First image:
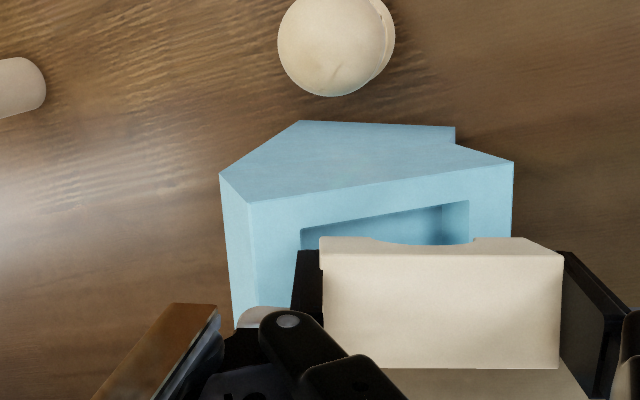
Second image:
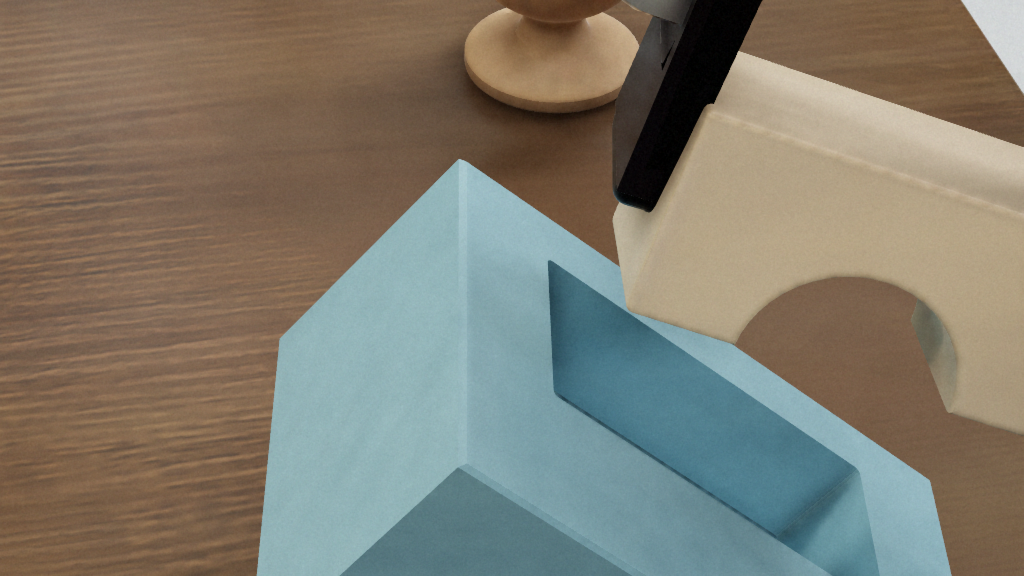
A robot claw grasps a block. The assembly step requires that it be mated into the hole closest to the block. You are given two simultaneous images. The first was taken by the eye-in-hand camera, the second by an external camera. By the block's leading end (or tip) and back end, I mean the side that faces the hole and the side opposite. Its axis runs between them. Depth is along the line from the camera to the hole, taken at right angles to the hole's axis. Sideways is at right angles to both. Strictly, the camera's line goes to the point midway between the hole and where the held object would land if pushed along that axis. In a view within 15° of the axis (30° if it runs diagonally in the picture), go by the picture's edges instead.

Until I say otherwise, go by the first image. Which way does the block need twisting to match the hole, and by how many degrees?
Counterclockwise, 5.4°
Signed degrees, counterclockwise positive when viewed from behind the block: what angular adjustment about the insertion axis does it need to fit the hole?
+5.4
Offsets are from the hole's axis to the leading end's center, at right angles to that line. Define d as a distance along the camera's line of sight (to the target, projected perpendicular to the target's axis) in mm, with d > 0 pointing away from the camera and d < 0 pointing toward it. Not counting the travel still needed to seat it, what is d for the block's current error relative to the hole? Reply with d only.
-1
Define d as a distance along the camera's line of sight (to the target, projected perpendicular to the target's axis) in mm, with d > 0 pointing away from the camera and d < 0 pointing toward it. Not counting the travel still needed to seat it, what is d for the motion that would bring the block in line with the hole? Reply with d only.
1
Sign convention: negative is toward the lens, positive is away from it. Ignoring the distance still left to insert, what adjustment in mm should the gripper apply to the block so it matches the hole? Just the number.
1
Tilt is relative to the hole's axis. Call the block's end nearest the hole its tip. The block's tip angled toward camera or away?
away
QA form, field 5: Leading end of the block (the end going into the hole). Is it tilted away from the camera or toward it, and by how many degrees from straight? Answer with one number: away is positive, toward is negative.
22.2°
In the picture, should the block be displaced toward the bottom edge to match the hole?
No
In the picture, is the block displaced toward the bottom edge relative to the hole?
Yes
